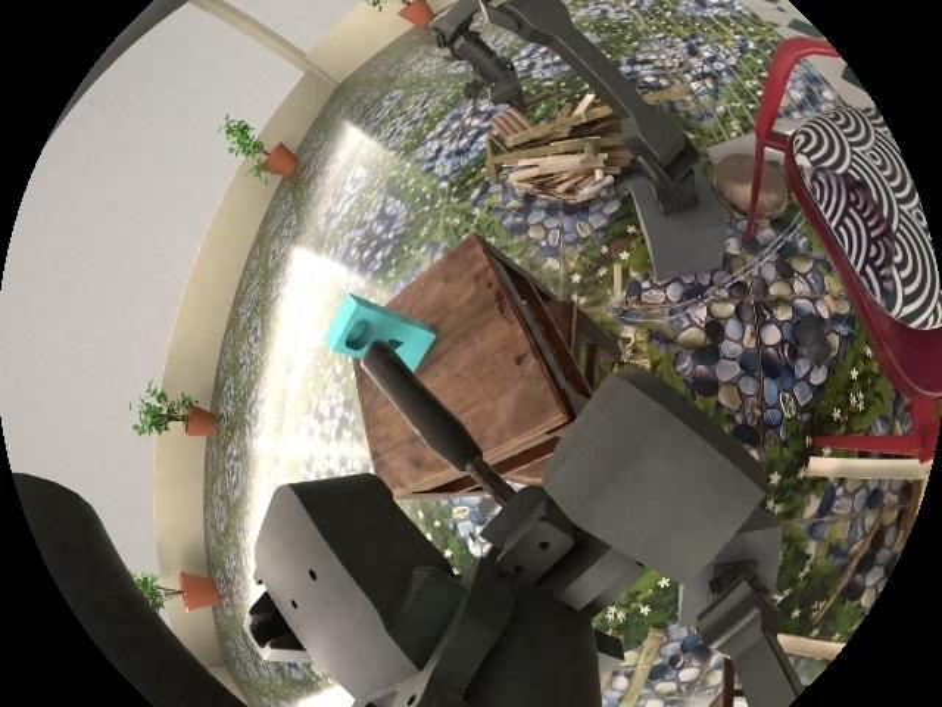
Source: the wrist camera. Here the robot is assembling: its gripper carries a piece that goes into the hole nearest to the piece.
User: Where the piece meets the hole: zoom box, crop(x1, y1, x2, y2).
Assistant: crop(310, 280, 490, 460)
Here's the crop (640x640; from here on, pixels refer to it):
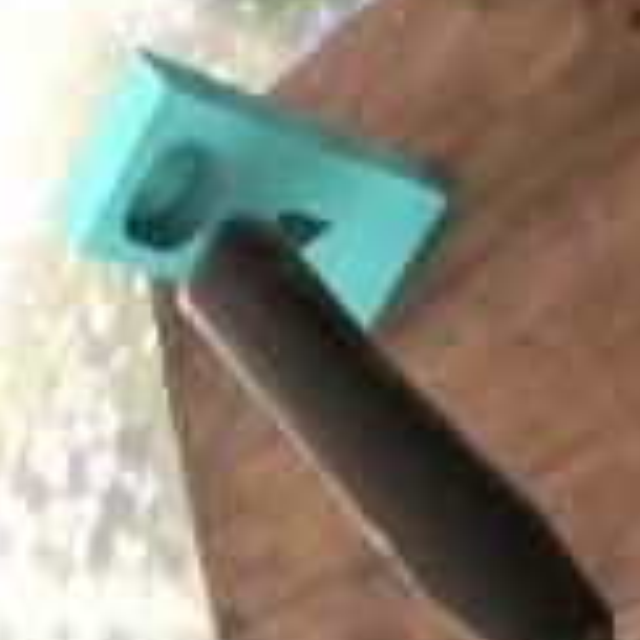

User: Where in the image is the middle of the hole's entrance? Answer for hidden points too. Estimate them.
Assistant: [177, 196]

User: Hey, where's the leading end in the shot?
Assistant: [227, 263]

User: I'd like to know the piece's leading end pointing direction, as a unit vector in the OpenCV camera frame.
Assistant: [-0.63, -0.53, 0.56]

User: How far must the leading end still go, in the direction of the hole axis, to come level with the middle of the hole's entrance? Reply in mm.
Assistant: 23.9 mm

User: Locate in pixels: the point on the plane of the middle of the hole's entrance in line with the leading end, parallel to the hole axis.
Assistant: [188, 211]

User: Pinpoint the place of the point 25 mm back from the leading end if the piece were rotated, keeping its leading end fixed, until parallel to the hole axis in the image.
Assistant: [273, 324]

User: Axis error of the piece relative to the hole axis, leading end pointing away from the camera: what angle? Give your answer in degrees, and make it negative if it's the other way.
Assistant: -1

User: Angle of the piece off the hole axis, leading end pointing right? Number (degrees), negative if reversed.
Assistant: -2

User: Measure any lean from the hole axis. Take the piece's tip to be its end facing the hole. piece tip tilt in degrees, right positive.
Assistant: -2

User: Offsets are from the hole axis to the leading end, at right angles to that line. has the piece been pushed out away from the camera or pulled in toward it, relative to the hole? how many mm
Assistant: pushed out away from the camera, 5.9 mm
